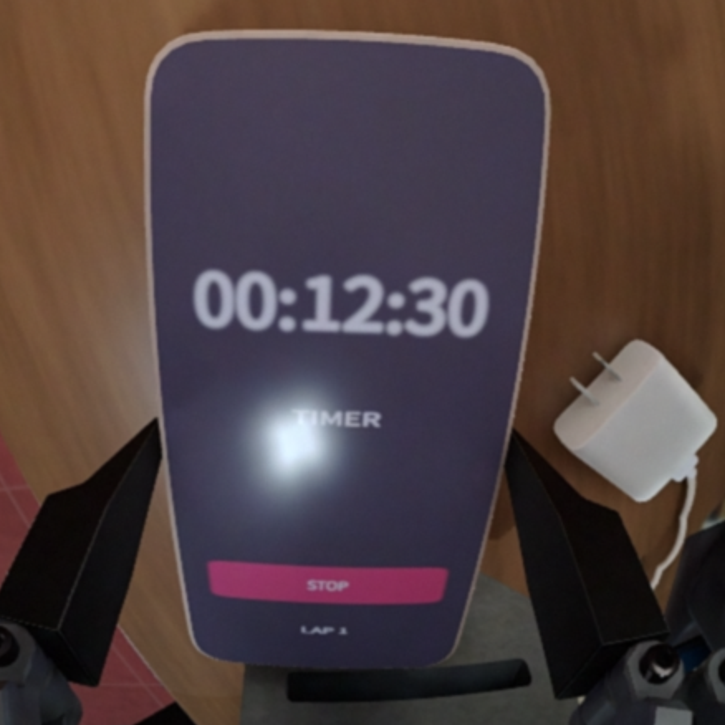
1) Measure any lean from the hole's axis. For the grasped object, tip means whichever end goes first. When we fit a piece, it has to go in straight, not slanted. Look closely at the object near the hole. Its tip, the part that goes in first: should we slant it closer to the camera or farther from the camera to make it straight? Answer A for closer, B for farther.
B
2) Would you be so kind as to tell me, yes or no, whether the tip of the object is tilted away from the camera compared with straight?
No
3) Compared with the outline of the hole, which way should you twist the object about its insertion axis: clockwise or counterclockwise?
Twist it counterclockwise.
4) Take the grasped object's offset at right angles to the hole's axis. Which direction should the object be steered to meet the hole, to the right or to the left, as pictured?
It should be steered to the right.
